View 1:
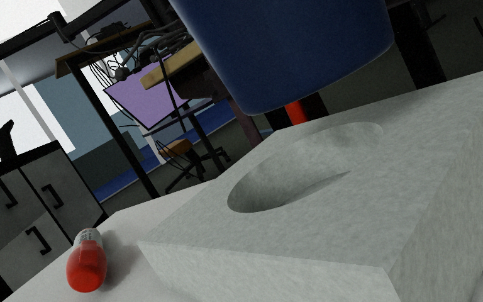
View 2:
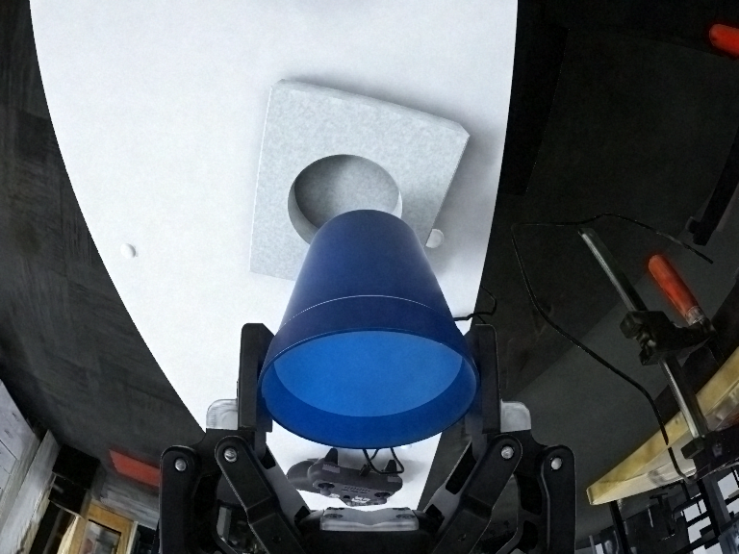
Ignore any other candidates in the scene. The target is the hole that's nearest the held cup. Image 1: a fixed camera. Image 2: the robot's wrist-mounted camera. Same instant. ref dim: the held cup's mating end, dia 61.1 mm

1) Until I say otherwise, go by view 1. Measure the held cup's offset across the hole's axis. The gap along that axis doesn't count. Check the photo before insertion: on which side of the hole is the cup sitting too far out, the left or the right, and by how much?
The right, 18 mm

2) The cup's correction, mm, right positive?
-18 mm

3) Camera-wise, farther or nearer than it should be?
Farther

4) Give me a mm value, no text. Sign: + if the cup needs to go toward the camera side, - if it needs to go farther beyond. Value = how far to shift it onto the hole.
3

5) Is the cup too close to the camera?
No.
